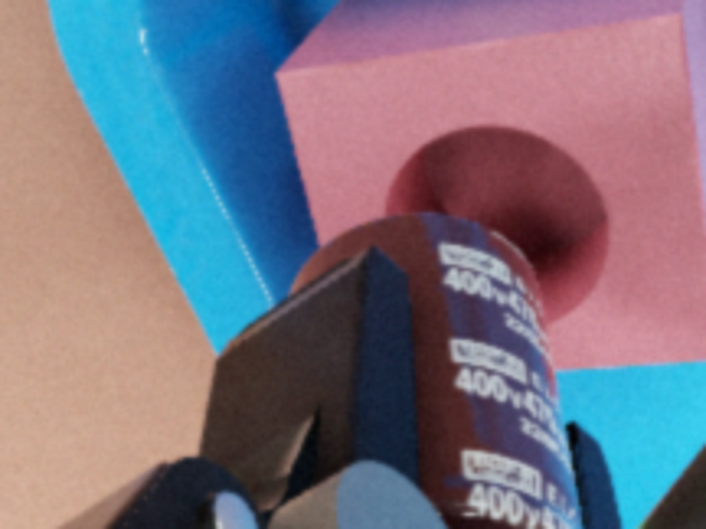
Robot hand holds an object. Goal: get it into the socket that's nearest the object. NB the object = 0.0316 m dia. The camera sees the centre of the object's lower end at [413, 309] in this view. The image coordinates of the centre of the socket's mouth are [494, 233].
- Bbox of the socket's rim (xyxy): [383, 126, 608, 332]
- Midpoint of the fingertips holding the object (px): [419, 395]
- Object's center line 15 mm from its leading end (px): [420, 394]
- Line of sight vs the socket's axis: 27°
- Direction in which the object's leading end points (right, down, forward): [-0.02, -0.70, 0.71]
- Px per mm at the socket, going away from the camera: 6.3
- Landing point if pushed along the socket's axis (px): [463, 205]

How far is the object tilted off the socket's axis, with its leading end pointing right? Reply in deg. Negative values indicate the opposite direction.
-19

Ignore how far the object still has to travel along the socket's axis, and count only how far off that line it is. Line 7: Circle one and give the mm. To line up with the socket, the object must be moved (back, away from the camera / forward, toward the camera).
Back, away from the camera, 2.1 mm

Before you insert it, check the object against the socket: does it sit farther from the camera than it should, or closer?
Closer

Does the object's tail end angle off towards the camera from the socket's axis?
No

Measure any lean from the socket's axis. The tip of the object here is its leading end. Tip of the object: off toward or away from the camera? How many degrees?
Toward, 7°
